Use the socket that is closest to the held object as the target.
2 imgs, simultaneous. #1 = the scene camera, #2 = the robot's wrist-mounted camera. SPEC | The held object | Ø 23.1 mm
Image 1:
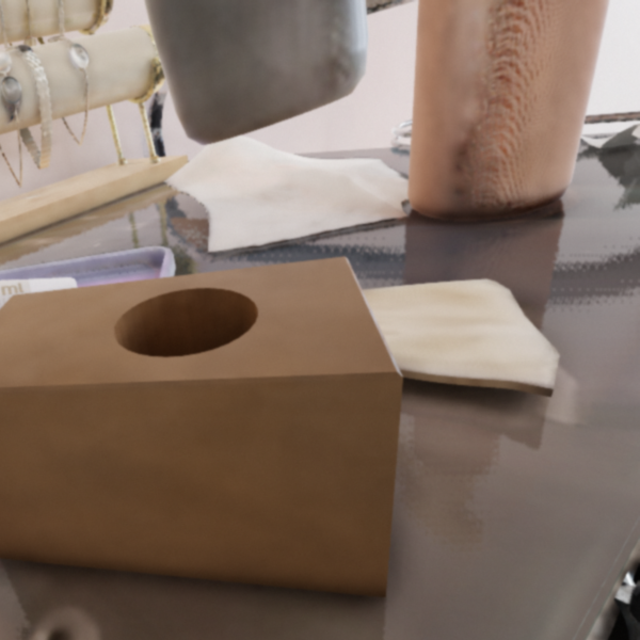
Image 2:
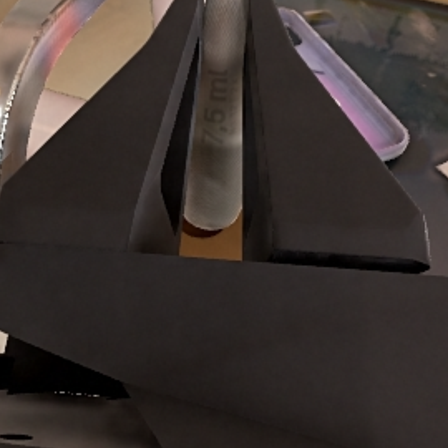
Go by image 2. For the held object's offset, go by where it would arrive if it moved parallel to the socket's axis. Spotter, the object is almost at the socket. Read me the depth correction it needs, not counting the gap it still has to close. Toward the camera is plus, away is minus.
-16 mm
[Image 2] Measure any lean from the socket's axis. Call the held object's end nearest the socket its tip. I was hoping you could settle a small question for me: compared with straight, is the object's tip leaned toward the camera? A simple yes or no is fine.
Yes
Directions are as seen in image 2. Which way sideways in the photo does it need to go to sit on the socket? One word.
left
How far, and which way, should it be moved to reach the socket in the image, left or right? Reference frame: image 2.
3 mm left
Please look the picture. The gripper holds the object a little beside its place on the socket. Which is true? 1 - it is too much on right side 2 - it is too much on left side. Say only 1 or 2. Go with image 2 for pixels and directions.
1
